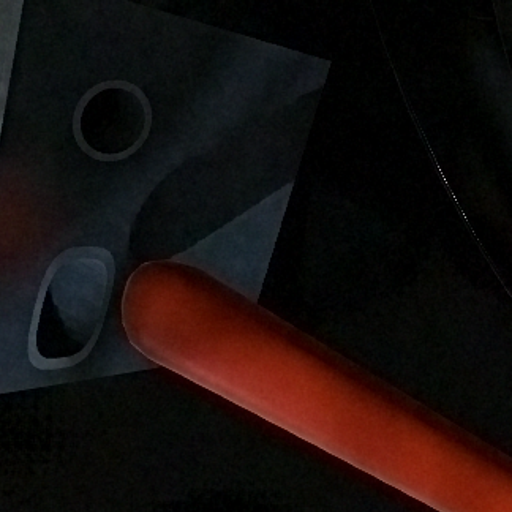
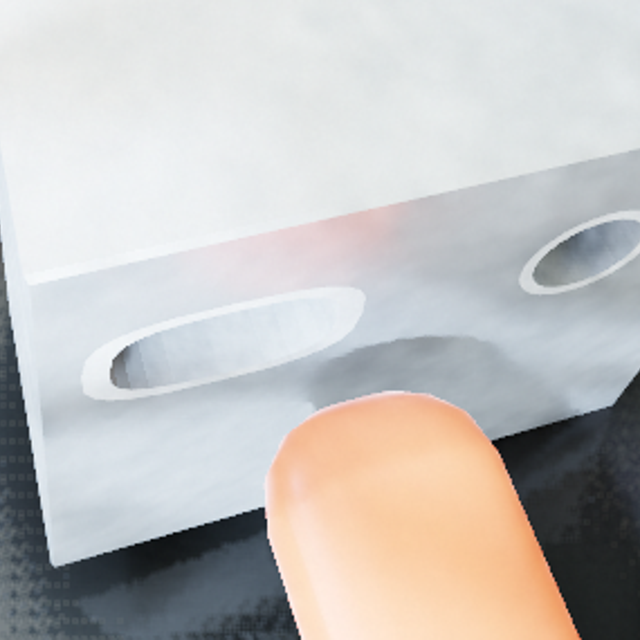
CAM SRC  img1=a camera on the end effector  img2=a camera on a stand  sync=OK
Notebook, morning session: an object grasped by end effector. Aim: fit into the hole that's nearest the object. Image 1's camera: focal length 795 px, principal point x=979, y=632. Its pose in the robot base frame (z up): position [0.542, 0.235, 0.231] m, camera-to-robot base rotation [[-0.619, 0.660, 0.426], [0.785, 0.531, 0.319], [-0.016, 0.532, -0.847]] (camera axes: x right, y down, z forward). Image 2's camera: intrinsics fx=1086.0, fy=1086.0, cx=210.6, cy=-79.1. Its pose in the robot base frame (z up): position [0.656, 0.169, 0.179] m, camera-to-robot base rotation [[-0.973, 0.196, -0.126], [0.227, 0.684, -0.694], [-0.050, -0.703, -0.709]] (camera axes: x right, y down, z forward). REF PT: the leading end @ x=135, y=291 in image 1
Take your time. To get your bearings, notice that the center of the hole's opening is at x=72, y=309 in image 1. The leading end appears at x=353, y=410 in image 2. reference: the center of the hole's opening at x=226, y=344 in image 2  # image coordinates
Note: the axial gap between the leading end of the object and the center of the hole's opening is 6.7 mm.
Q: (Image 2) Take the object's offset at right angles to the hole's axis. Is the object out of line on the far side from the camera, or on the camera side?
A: On the far side from the camera, 2.8 mm.
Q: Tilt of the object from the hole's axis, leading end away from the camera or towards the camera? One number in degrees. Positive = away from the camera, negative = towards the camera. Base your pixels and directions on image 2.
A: 1
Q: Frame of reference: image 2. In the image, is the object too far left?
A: No
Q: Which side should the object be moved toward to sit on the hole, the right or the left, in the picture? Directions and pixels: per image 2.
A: left
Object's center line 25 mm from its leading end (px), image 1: x=301, y=385
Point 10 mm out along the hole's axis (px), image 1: x=143, y=347
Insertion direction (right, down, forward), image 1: [-0.82, -0.50, -0.30]
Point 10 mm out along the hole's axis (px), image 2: x=268, y=481
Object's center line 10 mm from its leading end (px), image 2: x=408, y=557
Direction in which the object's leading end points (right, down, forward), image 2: [-0.28, -0.66, 0.70]
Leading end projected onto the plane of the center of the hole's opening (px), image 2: x=321, y=325
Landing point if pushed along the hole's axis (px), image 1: x=87, y=265
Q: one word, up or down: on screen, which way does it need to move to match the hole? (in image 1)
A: down
